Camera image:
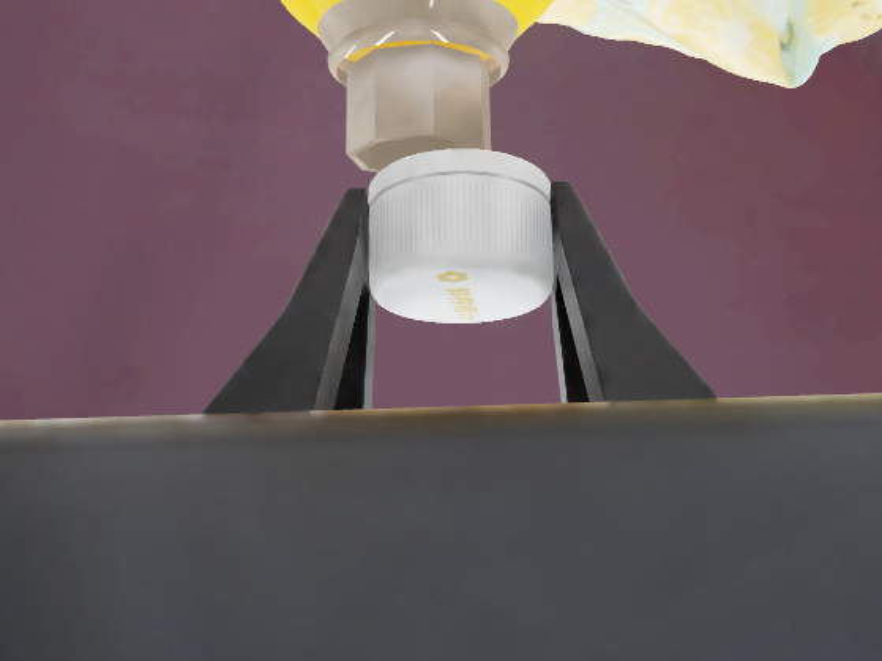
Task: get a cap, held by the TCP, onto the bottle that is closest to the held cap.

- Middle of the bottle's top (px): [419, 157]
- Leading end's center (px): [460, 191]
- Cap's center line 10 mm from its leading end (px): [460, 245]
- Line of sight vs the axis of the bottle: 73.0°
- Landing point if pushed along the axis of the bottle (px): [459, 150]

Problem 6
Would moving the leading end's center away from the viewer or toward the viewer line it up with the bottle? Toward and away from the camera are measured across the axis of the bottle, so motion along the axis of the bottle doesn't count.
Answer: Away

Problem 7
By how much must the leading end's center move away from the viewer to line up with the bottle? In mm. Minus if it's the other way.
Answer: 3.6

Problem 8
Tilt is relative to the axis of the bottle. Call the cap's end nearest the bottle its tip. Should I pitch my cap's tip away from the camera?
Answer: No.
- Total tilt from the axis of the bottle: 10.9°
